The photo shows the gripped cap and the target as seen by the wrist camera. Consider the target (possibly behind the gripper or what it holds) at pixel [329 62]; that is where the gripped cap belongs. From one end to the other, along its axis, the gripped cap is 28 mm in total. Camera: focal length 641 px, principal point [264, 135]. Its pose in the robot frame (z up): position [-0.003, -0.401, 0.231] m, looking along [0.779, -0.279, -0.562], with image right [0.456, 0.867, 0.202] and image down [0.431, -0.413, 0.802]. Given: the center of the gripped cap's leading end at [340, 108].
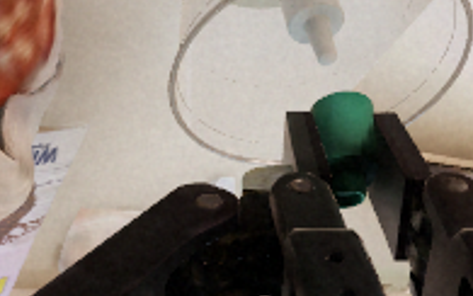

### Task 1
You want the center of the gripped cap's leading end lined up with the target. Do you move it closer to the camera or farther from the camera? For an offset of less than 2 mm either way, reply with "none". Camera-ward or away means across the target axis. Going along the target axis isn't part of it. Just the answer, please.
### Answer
farther
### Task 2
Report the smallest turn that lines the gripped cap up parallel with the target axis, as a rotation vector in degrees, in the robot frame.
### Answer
[-12, 3, 0]
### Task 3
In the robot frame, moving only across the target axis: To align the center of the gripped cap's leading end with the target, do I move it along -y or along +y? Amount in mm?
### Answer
+y, 0.5 mm
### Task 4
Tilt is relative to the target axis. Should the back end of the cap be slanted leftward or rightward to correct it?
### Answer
It should be slanted rightward.
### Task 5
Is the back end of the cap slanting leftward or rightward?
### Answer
It slants leftward.
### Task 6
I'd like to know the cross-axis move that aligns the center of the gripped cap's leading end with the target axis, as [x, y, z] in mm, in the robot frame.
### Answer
[3.7, 0.5, 0.0]
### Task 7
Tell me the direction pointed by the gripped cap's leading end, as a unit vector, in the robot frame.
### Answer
[0.06, 0.22, -0.97]
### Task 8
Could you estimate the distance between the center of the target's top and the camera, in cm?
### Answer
18.9 cm
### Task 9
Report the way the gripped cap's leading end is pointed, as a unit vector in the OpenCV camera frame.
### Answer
[0.02, -0.85, 0.53]
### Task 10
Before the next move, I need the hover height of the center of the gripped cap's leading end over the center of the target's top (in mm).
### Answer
19.1 mm
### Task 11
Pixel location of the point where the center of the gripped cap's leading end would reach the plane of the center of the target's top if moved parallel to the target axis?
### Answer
[322, 56]
